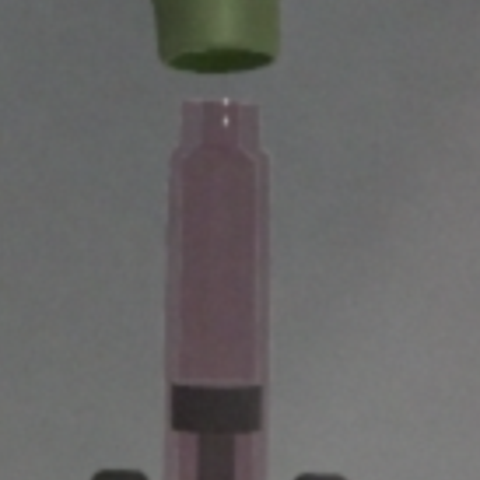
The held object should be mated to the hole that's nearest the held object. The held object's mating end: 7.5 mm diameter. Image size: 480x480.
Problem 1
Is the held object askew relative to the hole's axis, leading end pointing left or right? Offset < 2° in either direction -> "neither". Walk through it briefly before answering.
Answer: Leading end at (221, 101)
20 mm back along its center line: (217, 386)
If it were straight, that would be at (237, 387)
The difference has a component of 20.8 px left
At about 14.11 px/mm, that's 20.8 / 14.11 = 1.5 mm
Its back end leans asin(1.5 / 20) = 4° that way, so its leading end points right
=> right
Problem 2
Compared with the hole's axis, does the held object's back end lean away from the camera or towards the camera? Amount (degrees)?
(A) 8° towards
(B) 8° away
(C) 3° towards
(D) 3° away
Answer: B
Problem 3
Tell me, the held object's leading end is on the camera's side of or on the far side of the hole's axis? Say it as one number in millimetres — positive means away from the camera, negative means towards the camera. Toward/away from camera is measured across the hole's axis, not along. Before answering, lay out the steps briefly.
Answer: Leading end at (221, 101), hole at (220, 61)
Gap along the axis ≈ 2.1 mm
Pushed straight in, it lands at (219, 70)
Its miss has a component of 9.4 px away from the camera
Scale that way ≈ 3.11 px/mm
Offset = 9.4 / 3.11 = 3.0 mm
=> 3.0
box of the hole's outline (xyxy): [168, 49, 272, 72]
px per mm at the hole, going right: 14.7
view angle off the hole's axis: 78°
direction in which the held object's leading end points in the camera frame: [0.03, -0.98, -0.17]
